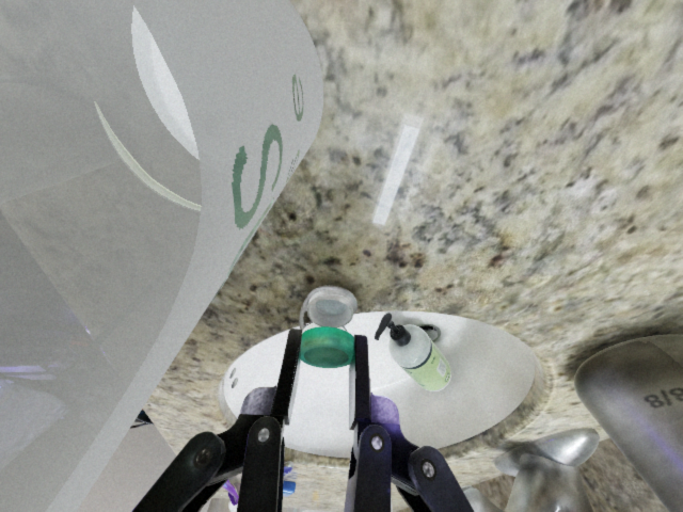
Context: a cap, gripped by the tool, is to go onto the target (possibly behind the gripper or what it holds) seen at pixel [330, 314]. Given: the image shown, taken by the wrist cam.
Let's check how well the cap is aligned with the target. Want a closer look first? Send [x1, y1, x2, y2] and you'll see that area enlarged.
[290, 250, 400, 360]
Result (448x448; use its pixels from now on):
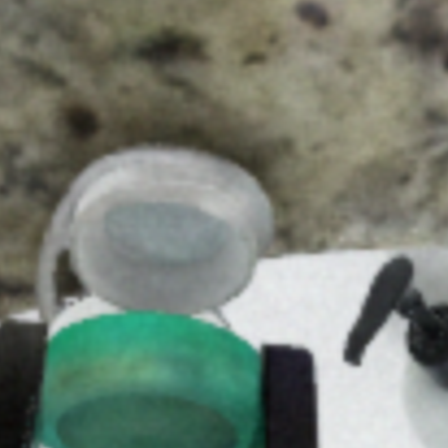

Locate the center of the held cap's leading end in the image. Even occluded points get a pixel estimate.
(152, 368)

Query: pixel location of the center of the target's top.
(162, 261)

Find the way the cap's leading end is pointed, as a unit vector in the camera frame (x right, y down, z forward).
[0.03, -0.68, 0.73]

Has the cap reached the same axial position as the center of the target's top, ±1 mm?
No

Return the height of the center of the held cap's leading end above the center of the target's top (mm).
12.4

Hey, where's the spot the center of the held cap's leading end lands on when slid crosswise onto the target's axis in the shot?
(155, 336)

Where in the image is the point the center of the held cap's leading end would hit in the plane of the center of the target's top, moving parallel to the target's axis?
(159, 294)

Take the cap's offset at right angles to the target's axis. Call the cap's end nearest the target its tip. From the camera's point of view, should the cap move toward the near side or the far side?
Toward the near side.

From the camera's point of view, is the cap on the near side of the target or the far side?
The far side.

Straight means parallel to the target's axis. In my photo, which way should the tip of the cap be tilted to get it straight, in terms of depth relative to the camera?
Away from the camera

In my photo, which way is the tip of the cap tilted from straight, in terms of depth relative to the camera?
Toward the camera
